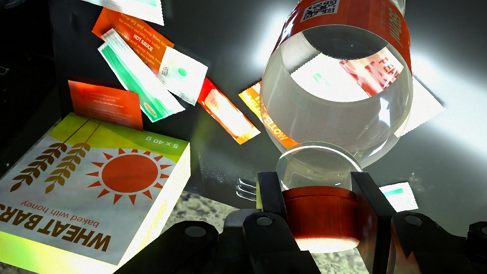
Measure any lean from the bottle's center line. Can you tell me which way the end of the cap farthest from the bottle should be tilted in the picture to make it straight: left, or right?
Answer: Left

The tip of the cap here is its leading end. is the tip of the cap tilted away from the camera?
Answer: no

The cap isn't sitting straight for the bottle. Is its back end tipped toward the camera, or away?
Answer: Away
